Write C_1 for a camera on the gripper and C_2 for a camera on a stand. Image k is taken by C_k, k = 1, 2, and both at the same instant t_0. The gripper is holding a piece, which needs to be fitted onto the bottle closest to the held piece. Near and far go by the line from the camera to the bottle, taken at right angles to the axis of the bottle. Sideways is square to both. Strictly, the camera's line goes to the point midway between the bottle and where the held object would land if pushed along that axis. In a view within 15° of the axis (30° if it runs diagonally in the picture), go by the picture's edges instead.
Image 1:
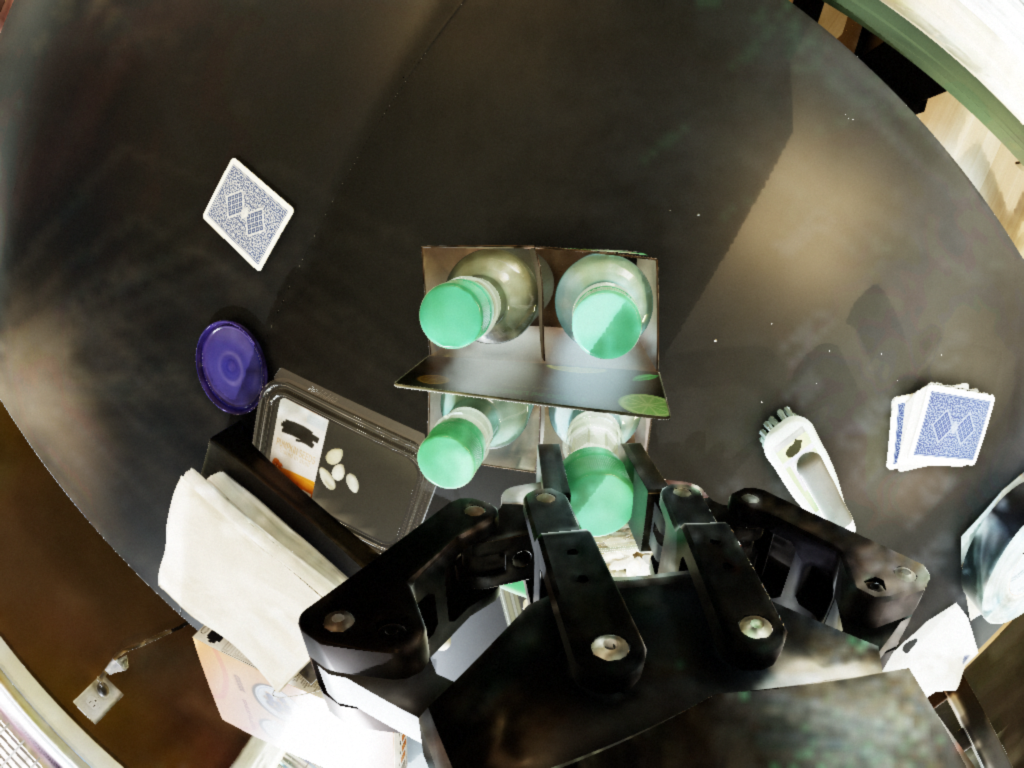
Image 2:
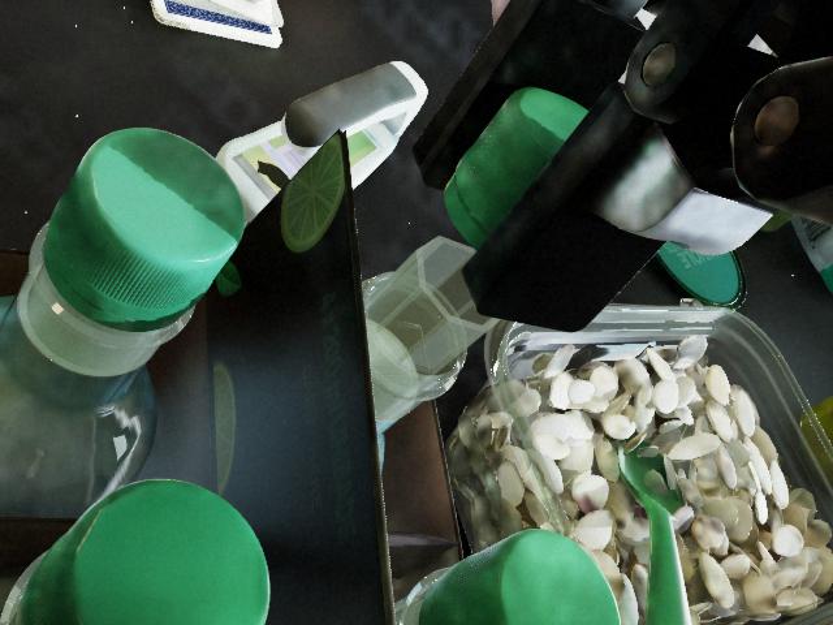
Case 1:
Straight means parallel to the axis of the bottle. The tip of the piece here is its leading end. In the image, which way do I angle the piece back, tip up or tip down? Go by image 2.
Tip up

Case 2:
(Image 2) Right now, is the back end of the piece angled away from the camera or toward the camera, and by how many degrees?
Away from the camera, 5 degrees

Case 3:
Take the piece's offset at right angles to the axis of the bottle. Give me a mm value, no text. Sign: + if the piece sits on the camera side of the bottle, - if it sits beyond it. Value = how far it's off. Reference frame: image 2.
2.9
